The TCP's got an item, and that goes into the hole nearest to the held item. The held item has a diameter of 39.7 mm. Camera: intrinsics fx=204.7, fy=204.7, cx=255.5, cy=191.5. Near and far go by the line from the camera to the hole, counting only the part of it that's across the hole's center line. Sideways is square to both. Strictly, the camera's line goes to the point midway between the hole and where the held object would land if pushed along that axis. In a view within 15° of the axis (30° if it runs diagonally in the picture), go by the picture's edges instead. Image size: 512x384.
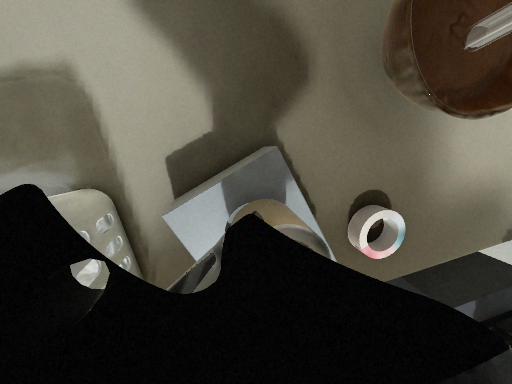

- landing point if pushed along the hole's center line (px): (258, 221)
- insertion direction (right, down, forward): [-0.18, -0.21, 0.96]
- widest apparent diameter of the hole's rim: 63 px
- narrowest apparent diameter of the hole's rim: 57 px
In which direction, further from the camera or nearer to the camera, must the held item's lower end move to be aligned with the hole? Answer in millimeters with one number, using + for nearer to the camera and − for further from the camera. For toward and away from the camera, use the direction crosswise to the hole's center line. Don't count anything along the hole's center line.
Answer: -6
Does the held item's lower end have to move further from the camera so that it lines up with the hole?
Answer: yes
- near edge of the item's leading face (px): (249, 202)
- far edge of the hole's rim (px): (268, 256)
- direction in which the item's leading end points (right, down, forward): [-0.15, -0.21, 0.97]
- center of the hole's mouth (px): (256, 231)
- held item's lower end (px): (264, 232)
